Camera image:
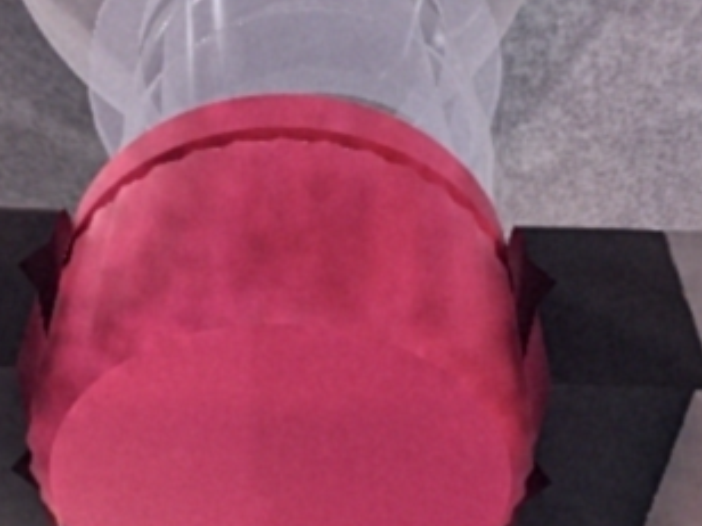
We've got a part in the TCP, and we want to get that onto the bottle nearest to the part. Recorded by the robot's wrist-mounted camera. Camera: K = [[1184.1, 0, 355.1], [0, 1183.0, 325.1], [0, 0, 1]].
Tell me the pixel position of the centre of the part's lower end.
(289, 284)

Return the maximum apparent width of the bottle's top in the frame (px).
367

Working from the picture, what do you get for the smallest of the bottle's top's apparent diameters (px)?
288

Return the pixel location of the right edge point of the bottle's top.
(494, 208)

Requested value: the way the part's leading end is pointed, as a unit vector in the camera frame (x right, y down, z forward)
[-0.02, -0.67, 0.74]

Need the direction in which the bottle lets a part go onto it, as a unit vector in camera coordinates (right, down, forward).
[-0.10, -0.68, 0.72]

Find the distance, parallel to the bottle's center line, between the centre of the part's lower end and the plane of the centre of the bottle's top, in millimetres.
1 mm

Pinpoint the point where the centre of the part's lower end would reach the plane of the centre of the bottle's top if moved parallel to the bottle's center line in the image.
(288, 271)

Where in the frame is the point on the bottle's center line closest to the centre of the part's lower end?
(314, 238)

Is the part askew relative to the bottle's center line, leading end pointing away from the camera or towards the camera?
Away

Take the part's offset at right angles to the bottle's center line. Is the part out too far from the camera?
Yes

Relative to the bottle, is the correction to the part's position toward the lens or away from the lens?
Toward the lens

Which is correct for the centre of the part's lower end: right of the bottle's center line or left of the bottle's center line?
Left

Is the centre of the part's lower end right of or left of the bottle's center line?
Left

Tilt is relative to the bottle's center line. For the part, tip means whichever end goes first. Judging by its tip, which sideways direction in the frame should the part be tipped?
Left

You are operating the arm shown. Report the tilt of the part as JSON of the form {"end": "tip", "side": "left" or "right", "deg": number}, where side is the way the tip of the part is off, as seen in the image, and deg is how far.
{"end": "tip", "side": "right", "deg": 4}

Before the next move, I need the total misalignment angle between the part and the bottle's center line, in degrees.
5
